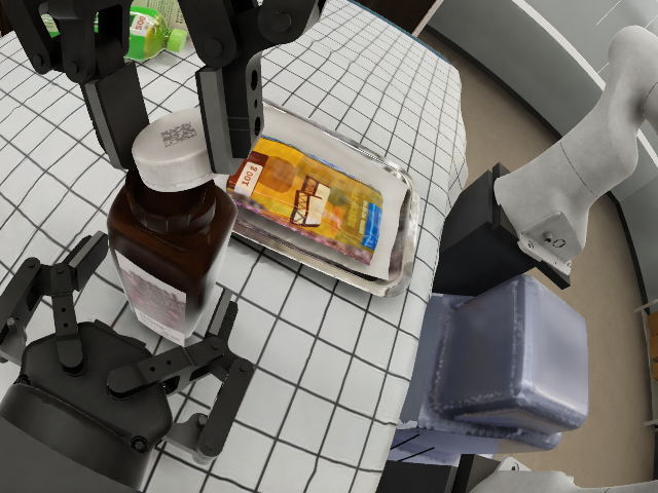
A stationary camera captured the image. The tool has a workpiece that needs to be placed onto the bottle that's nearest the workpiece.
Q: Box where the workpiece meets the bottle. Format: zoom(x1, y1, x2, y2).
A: zoom(100, 60, 310, 270)
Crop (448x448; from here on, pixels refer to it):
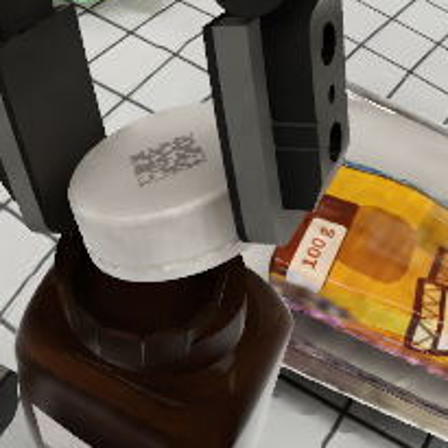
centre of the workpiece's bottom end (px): (185, 210)
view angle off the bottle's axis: 36°
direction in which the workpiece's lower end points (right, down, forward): [-0.01, 0.62, 0.78]
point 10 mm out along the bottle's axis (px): (145, 235)
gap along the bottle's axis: 12 mm
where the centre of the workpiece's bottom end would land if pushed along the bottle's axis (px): (180, 250)

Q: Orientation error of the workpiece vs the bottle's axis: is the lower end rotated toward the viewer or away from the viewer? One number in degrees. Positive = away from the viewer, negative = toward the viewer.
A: -15

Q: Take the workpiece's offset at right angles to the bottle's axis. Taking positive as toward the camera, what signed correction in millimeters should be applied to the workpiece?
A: +5 mm

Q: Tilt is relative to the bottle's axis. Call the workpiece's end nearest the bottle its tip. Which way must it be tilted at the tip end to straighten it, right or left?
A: left

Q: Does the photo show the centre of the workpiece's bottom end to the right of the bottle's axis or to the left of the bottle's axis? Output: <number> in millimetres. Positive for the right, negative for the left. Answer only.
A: 7

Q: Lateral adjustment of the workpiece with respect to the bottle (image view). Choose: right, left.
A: Left
